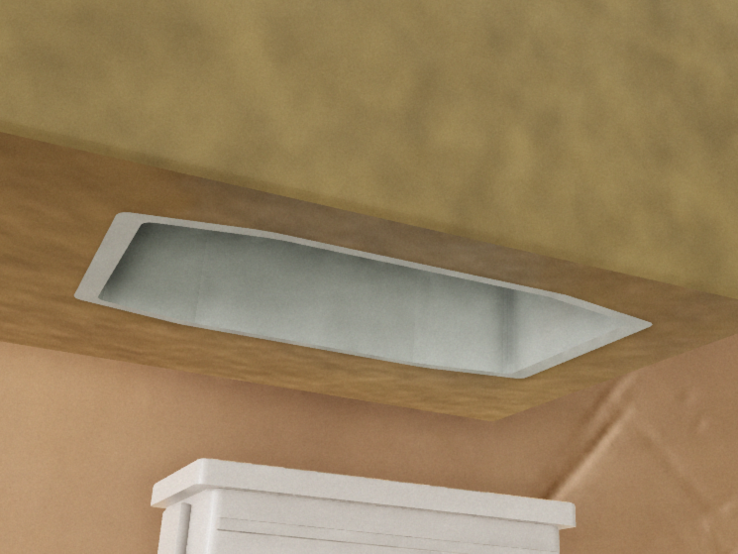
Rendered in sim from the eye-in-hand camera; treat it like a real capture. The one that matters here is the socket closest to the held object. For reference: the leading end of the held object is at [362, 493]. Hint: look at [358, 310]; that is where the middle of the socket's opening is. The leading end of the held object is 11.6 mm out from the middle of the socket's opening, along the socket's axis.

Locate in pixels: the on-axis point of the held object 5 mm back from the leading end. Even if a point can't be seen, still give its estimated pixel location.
[360, 540]
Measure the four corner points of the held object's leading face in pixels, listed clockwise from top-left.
[152, 483], [199, 456], [578, 502], [485, 520]
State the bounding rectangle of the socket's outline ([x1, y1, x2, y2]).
[92, 211, 644, 378]
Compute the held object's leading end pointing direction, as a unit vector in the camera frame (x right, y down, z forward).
[0.05, -0.90, 0.43]
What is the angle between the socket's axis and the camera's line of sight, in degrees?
72.0
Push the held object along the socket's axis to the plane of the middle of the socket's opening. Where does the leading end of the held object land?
[369, 389]
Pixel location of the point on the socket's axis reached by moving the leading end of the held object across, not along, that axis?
[348, 439]
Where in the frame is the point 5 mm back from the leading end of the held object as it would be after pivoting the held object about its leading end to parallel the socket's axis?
[359, 540]
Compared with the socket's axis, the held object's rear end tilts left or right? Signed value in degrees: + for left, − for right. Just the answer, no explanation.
-0.8
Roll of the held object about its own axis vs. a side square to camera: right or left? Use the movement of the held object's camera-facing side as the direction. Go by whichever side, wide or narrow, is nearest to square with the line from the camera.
right
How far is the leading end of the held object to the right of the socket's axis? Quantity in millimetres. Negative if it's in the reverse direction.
1.7
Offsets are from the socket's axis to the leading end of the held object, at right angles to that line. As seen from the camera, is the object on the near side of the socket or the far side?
far
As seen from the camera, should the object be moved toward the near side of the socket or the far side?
near
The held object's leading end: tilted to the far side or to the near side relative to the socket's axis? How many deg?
0.2° to the near side
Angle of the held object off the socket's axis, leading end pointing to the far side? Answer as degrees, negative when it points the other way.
-0.2
